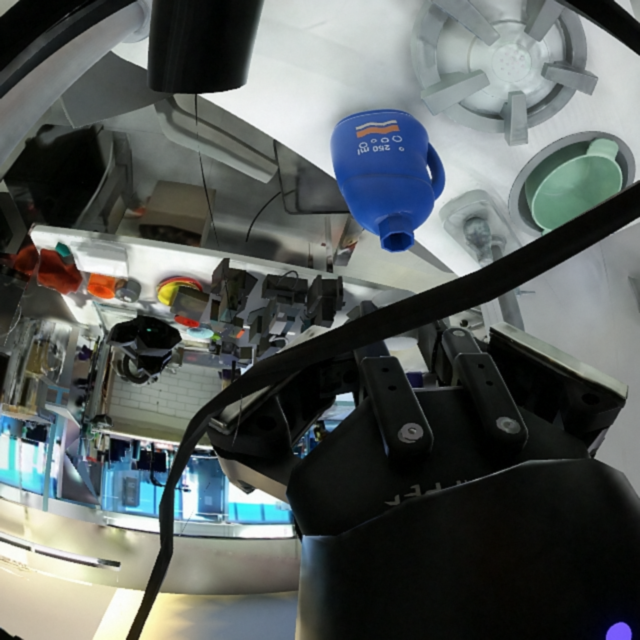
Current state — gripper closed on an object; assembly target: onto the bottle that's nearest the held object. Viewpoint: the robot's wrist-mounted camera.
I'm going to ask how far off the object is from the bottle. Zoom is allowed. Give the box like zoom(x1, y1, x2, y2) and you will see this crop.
zoom(280, 190, 470, 380)
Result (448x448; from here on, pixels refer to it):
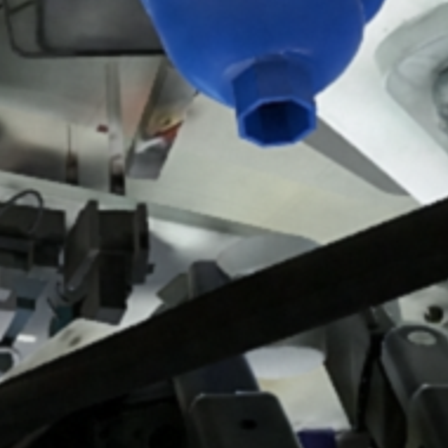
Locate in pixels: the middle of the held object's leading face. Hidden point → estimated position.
(272, 261)
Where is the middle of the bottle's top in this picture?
(277, 122)
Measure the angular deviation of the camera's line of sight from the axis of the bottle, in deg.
52 deg
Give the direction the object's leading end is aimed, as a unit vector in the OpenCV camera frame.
[0.02, -0.91, 0.42]
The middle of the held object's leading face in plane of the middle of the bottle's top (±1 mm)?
No
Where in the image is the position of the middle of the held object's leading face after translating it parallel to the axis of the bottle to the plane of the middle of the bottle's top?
(253, 134)
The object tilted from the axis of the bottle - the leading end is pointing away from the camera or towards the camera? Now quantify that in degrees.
0 deg
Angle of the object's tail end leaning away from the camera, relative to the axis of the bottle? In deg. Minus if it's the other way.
0
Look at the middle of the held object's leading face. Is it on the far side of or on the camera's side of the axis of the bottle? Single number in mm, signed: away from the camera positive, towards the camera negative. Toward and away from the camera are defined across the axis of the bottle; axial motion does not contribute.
3
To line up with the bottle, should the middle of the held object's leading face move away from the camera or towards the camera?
Towards
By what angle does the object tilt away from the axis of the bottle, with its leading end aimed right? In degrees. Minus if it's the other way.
2
